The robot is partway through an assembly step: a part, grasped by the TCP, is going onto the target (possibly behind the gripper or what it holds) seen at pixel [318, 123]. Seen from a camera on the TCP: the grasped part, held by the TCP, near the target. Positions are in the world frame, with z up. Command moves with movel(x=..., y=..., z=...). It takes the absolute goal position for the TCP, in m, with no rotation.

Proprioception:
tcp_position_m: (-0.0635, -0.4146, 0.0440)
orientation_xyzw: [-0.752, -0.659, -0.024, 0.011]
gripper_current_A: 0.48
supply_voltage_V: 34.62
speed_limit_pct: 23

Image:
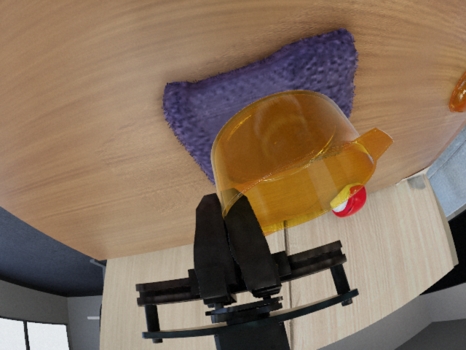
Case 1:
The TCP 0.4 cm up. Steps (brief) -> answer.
Now at (-0.0635, -0.4146, 0.0440)
Move by (0.0000, 0.0000, 0.0040)
x: -0.0635 + 0.0000 = -0.0635
y: -0.4146 + 0.0000 = -0.4146
z: 0.0440 + 0.0040 = 0.0480
Final answer: movel(x=-0.0635, y=-0.4146, z=0.0480)

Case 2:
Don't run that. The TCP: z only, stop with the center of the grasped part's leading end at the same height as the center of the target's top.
movel(x=-0.0635, y=-0.4146, z=0.0410)
